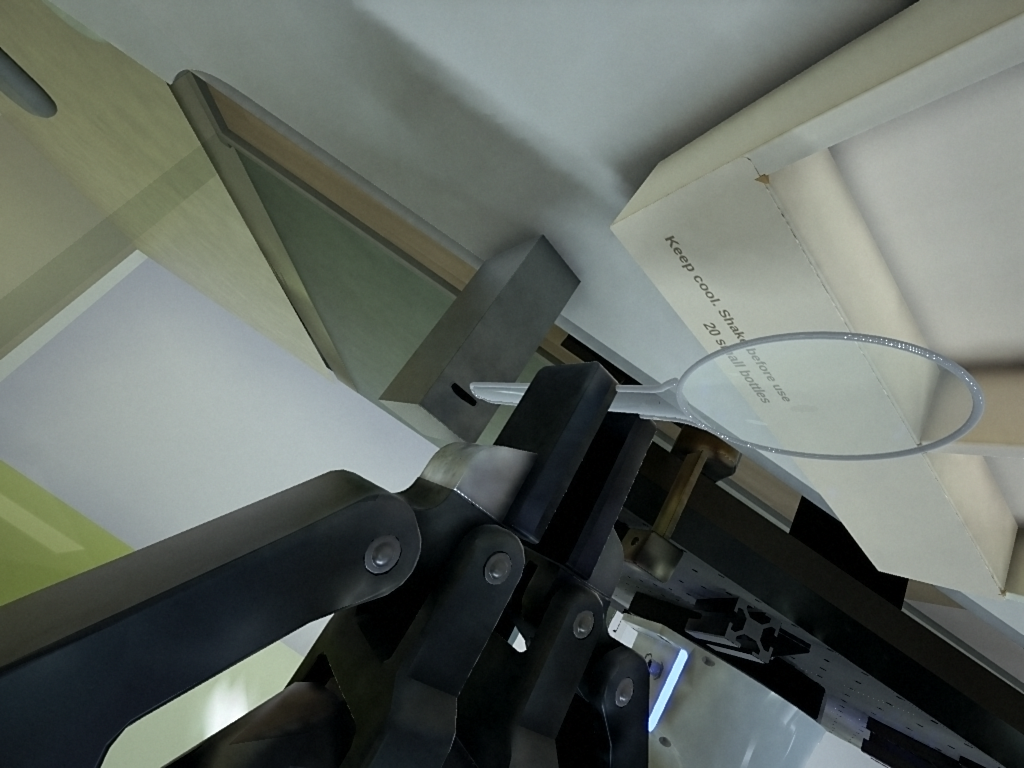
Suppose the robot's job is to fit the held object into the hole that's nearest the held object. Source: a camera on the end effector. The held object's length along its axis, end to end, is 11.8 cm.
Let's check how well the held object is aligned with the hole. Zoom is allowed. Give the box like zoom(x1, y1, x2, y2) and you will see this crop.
zoom(430, 350, 530, 450)
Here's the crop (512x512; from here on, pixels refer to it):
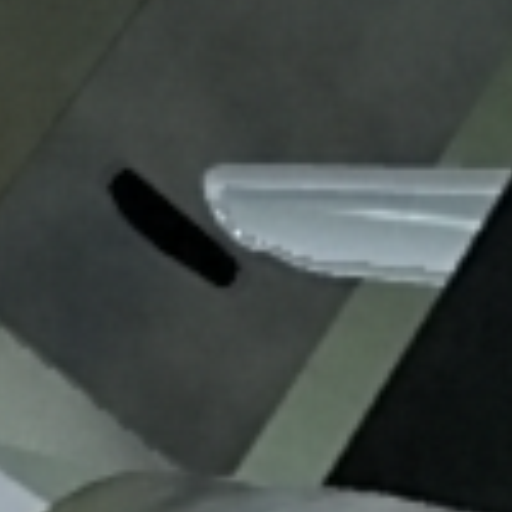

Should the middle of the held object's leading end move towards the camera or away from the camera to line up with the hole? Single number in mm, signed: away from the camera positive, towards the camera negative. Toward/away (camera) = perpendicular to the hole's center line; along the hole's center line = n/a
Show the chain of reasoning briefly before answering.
Leading end at (234, 222), hole at (172, 232)
Gap along the axis ≈ 3.5 mm
Pushed straight in, it lands at (208, 220)
Its miss has a component of 35.1 px away from the camera
Scale that way ≈ 13.36 px/mm
Offset = 35.1 / 13.36 = 2.6 mm
=> -2.6

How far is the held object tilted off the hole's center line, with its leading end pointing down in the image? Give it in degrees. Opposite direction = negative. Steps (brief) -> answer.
Leading end at (234, 222)
20 mm back along its center line: (402, 229)
If it were straight, that would be at (399, 230)
The difference has a component of 0.8 px up in the image
At about 17.17 px/mm, that's 0.8 / 17.17 = 0.0 mm
Its tail end leans asin(0.0 / 20) = 0° that way
=> 0

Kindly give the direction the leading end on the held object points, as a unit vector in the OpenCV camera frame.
[-0.56, 0.00, 0.83]
